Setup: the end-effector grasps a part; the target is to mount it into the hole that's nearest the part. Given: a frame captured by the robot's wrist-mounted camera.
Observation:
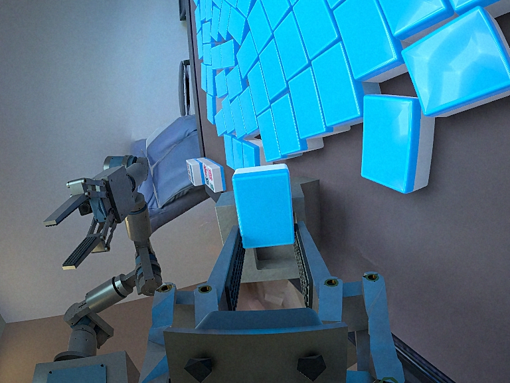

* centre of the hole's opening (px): (275, 242)
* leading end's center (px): (264, 200)
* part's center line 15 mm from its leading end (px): (264, 207)
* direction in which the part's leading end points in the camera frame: [0.03, -0.29, 0.96]
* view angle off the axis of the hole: 30°
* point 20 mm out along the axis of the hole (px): (275, 255)
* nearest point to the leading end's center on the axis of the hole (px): (275, 248)
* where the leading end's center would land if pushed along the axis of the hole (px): (265, 195)
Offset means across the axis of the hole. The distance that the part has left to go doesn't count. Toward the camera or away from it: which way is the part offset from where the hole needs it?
Toward
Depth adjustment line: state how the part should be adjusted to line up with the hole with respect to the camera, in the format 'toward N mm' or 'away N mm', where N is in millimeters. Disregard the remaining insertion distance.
away 41.0 mm
